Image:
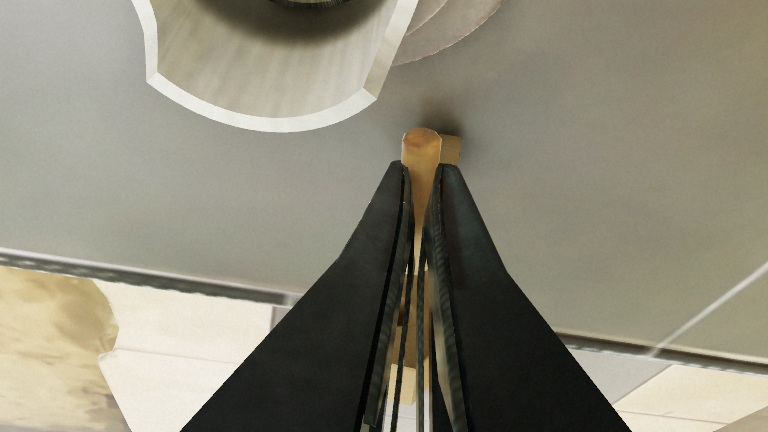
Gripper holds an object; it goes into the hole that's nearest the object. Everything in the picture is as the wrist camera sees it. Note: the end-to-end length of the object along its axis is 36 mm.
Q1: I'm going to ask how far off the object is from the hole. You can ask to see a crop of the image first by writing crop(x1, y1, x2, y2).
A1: crop(290, 160, 510, 380)
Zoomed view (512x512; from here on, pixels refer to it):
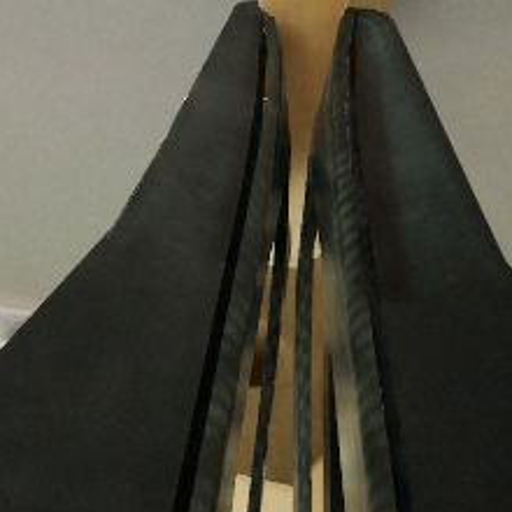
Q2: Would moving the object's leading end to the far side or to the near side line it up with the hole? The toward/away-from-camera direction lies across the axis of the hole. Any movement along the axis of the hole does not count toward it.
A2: near side
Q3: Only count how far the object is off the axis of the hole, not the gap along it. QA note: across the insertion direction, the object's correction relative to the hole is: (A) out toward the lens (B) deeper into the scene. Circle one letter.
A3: A
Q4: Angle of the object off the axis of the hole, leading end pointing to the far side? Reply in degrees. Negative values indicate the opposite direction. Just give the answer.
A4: -5
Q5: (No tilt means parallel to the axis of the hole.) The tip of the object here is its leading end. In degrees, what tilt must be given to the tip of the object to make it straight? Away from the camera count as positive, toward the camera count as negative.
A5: +5°
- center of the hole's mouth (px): (243, 350)
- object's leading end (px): (286, 245)
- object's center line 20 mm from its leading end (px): (296, 97)
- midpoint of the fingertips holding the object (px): (298, 66)
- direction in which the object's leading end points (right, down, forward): [-0.01, 0.72, 0.69]
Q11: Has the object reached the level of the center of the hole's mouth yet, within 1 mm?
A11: no
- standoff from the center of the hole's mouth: 16.4 mm
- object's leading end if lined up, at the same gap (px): (248, 264)
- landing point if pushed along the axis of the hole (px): (277, 332)
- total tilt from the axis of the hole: 5°
